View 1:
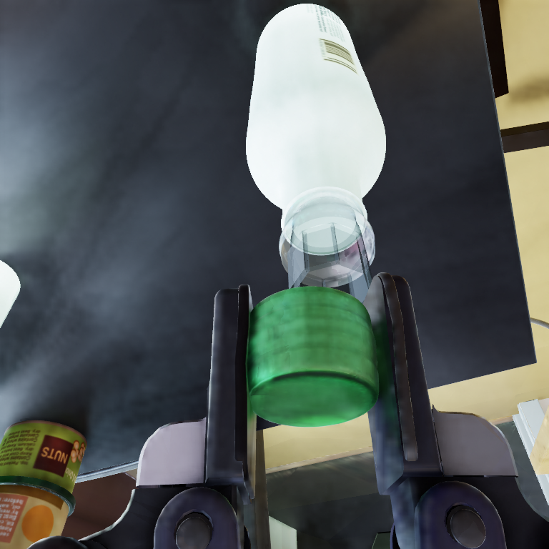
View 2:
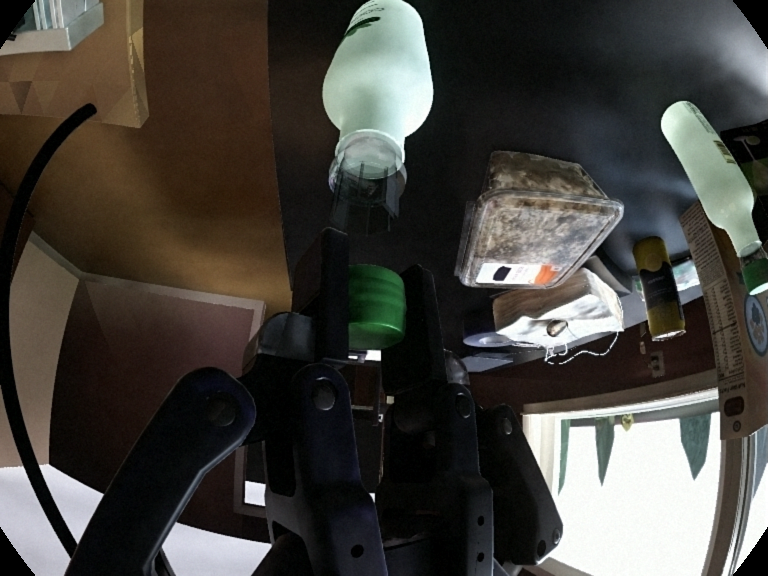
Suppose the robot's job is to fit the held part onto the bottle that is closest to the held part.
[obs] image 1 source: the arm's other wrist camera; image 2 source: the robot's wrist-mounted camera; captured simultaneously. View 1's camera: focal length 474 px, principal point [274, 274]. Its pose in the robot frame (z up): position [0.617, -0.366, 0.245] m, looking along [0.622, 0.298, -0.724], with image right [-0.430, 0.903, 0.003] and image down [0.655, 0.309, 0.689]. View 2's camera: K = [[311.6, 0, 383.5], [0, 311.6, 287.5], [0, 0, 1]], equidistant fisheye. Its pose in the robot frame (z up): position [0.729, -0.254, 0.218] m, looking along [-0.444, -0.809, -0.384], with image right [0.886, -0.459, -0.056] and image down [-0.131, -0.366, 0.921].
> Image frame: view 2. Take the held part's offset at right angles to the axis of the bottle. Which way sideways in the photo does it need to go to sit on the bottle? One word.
left
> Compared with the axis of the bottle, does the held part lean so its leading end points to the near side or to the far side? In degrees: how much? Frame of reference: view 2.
far side, 5.5°
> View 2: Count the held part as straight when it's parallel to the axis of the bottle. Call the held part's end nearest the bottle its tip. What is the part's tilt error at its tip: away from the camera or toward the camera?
The tip is off by 5.5° away from the camera.
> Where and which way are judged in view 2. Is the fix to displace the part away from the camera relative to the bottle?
No
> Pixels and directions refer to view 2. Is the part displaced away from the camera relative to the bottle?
Yes
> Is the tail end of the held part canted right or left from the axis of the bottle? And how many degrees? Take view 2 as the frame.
right, 3.3°
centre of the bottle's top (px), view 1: [332, 292]
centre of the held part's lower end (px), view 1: [307, 322]
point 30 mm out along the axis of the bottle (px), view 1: [346, 401]
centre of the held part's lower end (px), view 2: [362, 284]
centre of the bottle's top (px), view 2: [363, 218]
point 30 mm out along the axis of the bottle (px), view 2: [353, 314]
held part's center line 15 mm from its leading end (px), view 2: [361, 330]
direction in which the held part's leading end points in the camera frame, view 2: [-0.01, -0.89, 0.47]
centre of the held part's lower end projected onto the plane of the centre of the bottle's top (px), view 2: [367, 238]
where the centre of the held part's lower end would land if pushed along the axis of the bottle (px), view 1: [303, 266]
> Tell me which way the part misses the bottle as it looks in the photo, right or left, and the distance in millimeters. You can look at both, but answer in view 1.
Left, 6.1 millimeters
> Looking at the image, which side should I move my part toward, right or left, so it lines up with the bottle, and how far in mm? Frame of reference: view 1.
Right, 6.1 mm
